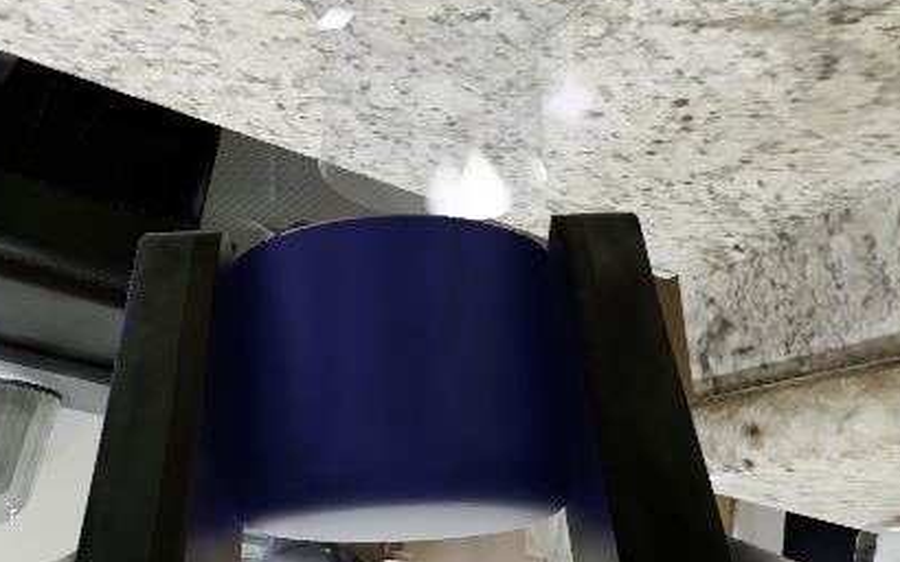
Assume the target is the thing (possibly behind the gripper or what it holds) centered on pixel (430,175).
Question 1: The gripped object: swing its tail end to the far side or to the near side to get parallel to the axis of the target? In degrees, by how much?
0.5 degrees to the near side
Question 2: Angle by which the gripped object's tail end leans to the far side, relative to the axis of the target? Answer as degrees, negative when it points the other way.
0.5
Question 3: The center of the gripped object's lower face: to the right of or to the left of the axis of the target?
left
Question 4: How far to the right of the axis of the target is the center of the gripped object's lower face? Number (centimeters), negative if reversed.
-0.36
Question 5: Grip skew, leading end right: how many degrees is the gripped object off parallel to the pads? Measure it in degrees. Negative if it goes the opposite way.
-1.0
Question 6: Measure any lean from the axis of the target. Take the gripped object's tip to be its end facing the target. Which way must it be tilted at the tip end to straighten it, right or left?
right
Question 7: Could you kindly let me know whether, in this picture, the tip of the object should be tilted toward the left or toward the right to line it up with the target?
The tip should be tilted toward the right.
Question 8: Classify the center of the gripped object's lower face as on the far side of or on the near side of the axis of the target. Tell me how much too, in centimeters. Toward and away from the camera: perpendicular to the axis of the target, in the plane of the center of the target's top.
0.62 cm to the near side
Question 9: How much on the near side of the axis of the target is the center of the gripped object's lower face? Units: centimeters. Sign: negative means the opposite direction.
0.62
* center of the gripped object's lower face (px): [389, 276]
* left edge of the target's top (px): [317, 165]
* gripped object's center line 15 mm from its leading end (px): [399, 454]
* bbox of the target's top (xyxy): [318, 118, 545, 221]
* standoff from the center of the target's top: 1.38 cm
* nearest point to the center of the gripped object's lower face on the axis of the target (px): [423, 301]
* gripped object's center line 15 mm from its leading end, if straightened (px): [375, 453]
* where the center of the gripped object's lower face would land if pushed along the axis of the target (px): [399, 146]
